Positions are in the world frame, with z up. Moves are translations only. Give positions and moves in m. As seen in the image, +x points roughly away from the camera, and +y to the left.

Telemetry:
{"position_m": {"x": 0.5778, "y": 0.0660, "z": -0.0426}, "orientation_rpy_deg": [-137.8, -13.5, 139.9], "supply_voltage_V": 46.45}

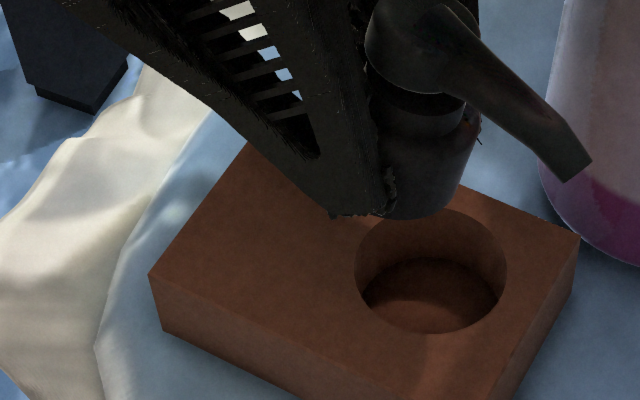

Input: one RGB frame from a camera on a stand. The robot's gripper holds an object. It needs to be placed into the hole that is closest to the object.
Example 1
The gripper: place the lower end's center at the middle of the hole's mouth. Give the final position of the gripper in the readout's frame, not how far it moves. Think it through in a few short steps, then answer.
Now at {"x": 0.5778, "y": 0.0660, "z": -0.0426}
Move by {"x": -0.0059, "y": -0.0091, "z": -0.0310}
x: 0.5778 - 0.0059 = 0.5719
y: 0.0660 - 0.0091 = 0.0569
z: -0.0426 - 0.0310 = -0.0736
Final answer: {"x": 0.5719, "y": 0.0569, "z": -0.0736}
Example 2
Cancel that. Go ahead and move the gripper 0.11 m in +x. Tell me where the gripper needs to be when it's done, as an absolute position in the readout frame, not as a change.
{"x": 0.6878, "y": 0.0660, "z": -0.0426}
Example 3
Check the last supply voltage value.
46.45 V
